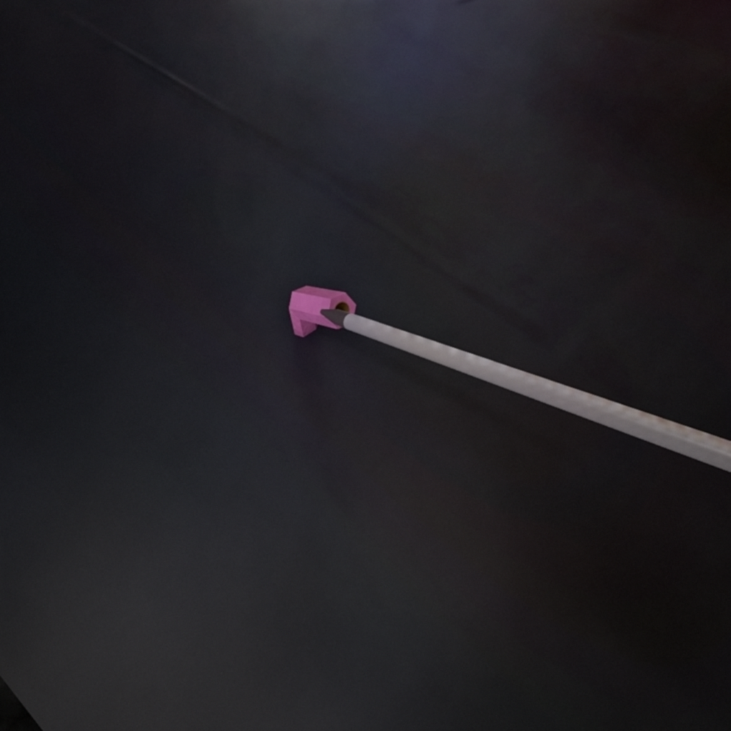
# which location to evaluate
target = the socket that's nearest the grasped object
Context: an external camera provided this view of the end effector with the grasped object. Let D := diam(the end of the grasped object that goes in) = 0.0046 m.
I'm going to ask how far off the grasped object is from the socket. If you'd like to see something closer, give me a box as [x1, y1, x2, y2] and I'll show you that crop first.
[250, 280, 380, 410]
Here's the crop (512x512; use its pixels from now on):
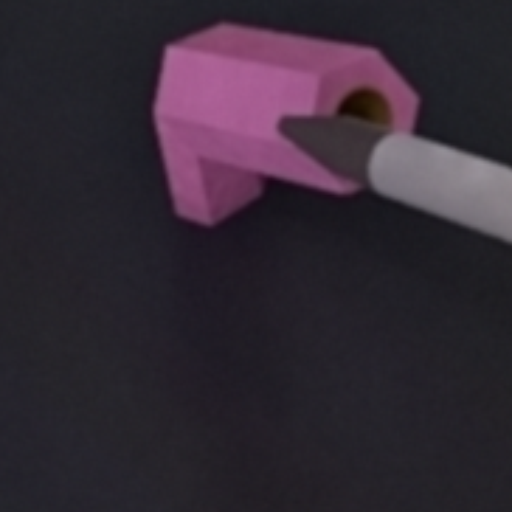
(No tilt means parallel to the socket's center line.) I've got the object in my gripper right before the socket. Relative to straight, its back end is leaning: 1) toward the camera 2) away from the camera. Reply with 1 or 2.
2
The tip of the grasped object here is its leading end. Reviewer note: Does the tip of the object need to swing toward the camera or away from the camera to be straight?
The tip needs to swing 5° away from the camera.
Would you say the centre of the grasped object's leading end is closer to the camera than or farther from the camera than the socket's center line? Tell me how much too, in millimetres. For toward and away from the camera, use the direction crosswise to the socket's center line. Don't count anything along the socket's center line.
9.1 mm closer
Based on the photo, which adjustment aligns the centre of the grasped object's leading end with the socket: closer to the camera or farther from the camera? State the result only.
Farther
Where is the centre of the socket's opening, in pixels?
[362, 122]
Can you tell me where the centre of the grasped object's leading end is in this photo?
[280, 123]
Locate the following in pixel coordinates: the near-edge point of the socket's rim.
[335, 116]
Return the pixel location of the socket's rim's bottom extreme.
[355, 156]
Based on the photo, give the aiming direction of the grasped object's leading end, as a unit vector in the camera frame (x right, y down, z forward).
[-0.66, -0.28, 0.70]
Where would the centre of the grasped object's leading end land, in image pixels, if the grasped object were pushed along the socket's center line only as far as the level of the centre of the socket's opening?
[264, 120]
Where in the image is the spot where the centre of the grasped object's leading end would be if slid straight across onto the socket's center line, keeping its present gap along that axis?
[379, 126]
